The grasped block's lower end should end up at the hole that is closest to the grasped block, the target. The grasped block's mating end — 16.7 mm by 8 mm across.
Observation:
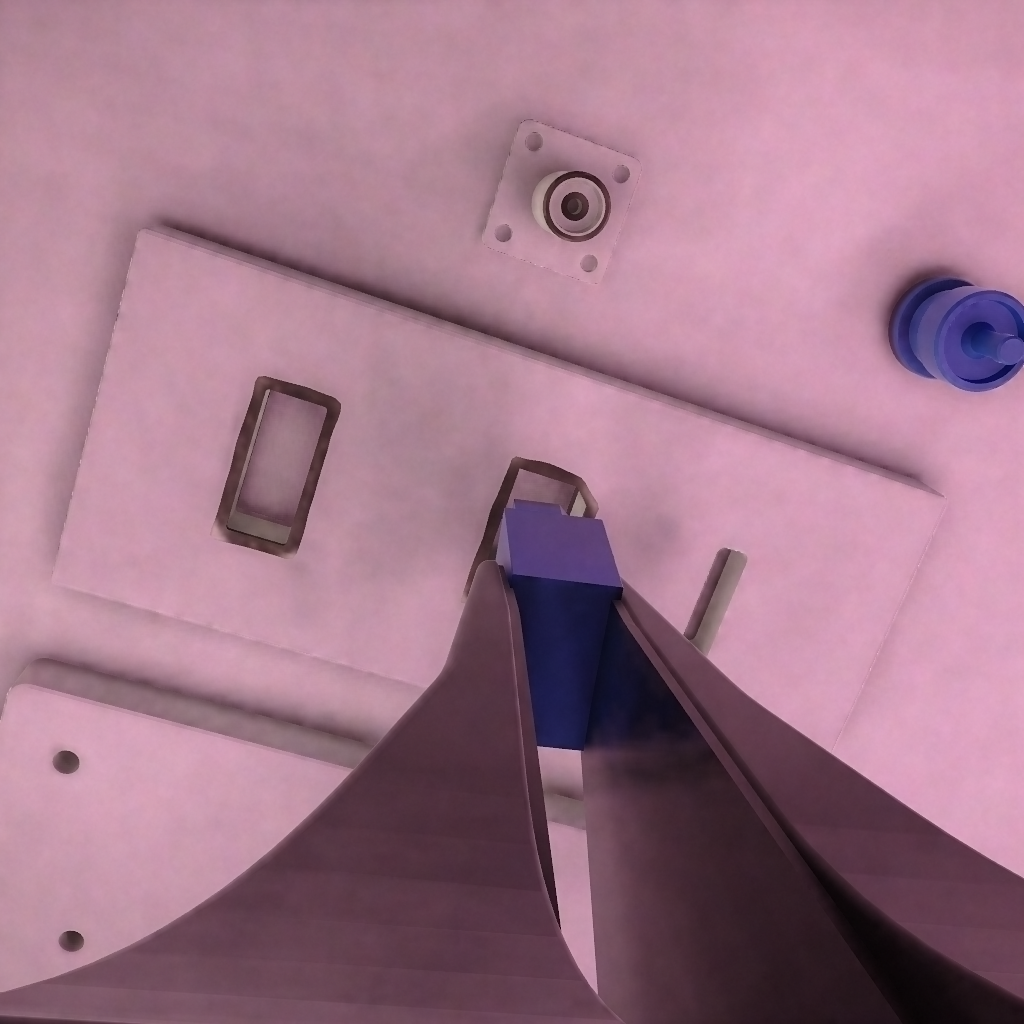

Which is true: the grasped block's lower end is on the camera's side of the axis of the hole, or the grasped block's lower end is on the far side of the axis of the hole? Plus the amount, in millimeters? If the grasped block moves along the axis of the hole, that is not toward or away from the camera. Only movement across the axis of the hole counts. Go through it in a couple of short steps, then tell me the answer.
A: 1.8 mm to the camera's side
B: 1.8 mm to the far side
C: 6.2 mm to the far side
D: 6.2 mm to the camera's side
Leading end at [534, 561], hole at [533, 543]
Gap along the axis ≈ 11.8 mm
Pushed straight in, it lands at [525, 533]
Its miss has a component of 12.3 px towards the camera
Scale that way ≈ 6.76 px/mm
Offset = 12.3 / 6.76 = 1.8 mm
So: A

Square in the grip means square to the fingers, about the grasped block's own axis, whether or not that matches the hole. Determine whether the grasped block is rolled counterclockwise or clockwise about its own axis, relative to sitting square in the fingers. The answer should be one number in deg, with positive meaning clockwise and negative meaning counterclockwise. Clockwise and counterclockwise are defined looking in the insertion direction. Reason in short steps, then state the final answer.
Across its leading end, its midline runs from [503, 557] to [564, 564]
Square in the fingers, that would run from [503, 558] to [564, 564]
So it's rolled about 1° clockwise
So: 1

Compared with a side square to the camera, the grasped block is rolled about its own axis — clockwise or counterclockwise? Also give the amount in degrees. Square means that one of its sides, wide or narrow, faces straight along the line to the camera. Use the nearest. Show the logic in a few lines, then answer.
Across its leading end, its midline runs from [503, 557] to [564, 564]
Square to the camera, that would run from [503, 566] to [564, 556]
So it's rolled about 18° clockwise
So: 18 degrees clockwise

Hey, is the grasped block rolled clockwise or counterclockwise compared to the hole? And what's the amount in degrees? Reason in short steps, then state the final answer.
Across its leading end, its midline runs from [503, 557] to [564, 564]
Matched to the hole, that would run from [505, 552] to [562, 569]
So it's rolled about 11° counterclockwise
So: 11 degrees counterclockwise

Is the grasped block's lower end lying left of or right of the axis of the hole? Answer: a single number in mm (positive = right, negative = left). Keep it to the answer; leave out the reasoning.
-0.6

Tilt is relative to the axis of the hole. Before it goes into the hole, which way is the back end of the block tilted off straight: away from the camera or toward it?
The back end is tilted 6° away from the camera.

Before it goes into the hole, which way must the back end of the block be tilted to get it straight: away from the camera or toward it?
The back end must be tilted 6° toward the camera.
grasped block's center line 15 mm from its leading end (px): [543, 616]
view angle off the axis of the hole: 19 degrees
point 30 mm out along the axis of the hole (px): [559, 626]
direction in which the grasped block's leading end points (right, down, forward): [-0.05, -0.40, 0.92]
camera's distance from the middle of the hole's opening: 15.8 cm
